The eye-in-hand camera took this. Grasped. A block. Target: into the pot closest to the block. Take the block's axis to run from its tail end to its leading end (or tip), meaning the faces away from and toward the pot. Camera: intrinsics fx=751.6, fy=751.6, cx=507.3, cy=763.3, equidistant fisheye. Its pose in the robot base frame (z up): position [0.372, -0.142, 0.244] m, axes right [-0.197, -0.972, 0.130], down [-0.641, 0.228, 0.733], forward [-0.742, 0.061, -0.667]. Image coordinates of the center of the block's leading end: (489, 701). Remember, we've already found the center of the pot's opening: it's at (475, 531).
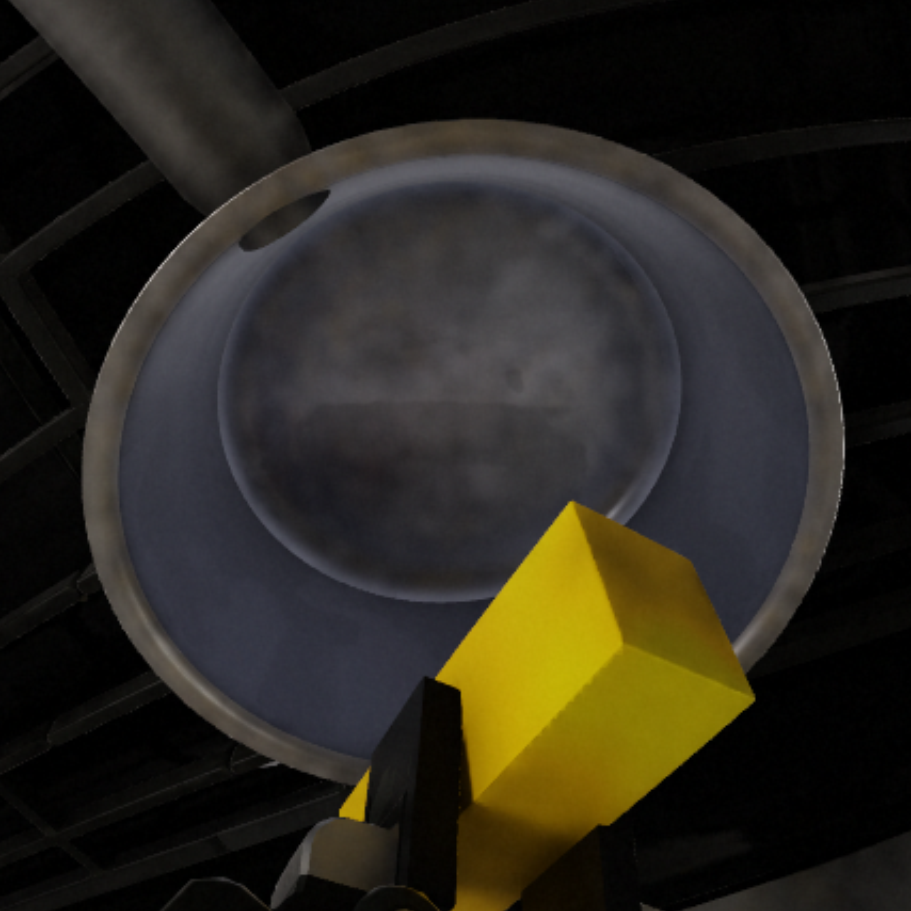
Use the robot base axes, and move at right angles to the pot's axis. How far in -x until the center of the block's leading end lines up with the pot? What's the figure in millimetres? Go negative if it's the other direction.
-14.0
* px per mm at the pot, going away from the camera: 4.4
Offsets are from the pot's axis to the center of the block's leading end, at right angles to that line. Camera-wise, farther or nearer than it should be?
Farther
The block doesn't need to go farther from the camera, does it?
No, it doesn't.
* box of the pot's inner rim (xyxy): [99, 142, 823, 784]
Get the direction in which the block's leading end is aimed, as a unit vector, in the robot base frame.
[0.11, -0.01, -0.99]
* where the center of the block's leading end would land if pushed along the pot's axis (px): (471, 592)
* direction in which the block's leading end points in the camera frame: [-0.14, -0.80, 0.58]
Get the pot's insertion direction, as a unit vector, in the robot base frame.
[0.00, 0.00, -1.00]
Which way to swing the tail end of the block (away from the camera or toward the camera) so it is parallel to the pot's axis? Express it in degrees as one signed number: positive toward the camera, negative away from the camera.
6
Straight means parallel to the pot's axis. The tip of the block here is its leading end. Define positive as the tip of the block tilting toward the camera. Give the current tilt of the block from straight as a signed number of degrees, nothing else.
6
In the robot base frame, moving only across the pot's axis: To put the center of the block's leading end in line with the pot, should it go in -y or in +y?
-y
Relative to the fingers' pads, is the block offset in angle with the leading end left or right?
left
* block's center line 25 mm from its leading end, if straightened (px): (508, 813)
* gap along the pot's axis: 33.5 mm
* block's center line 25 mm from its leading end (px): (509, 823)
